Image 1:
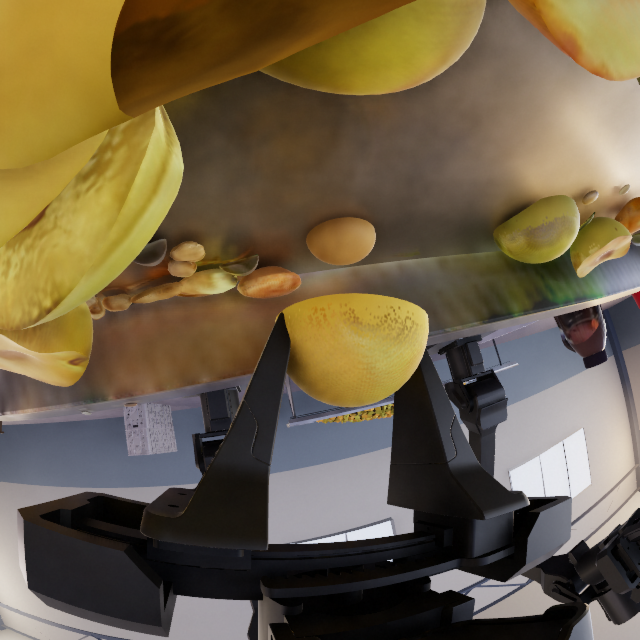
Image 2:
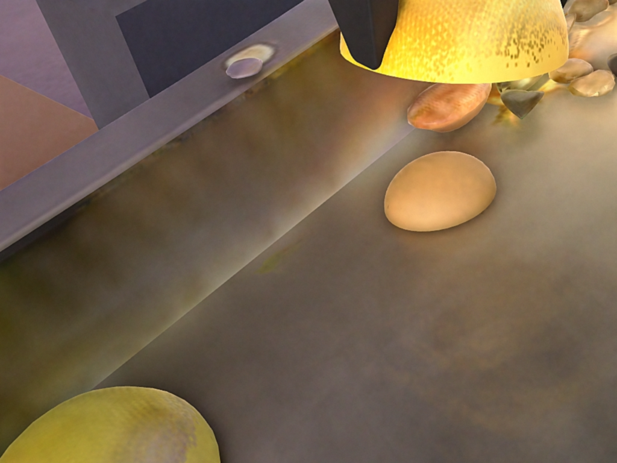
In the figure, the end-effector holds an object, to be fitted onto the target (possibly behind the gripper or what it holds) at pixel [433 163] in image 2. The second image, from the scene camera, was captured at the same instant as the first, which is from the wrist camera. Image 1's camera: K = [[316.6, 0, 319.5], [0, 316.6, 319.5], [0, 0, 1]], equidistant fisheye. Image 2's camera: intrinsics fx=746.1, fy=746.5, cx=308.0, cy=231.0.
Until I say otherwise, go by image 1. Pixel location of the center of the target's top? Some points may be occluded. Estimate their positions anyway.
(348, 259)
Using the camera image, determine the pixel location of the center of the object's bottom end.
(352, 327)
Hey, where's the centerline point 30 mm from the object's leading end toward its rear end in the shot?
(349, 406)
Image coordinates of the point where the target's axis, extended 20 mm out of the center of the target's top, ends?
(359, 300)
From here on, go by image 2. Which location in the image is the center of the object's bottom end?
(447, 50)
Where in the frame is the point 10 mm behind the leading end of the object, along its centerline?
(449, 10)
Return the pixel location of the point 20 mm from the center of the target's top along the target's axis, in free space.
(423, 101)
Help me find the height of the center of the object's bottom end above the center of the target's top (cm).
3.2 cm
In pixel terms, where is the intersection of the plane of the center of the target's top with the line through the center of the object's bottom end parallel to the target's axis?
(462, 154)
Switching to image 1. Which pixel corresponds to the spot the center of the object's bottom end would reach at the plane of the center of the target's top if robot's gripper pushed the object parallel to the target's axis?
(333, 256)
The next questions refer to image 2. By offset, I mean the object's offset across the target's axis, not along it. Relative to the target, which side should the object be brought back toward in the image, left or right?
Left
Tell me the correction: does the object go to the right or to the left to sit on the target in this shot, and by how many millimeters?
To the left, 8 millimeters
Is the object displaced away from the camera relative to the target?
Yes
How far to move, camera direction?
2 mm toward the camera.
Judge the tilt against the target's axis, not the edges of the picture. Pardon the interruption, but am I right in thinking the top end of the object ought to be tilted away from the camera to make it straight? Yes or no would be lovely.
No
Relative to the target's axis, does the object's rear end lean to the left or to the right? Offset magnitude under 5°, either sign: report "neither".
Right
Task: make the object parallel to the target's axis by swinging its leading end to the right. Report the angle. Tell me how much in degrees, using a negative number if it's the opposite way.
+11.1
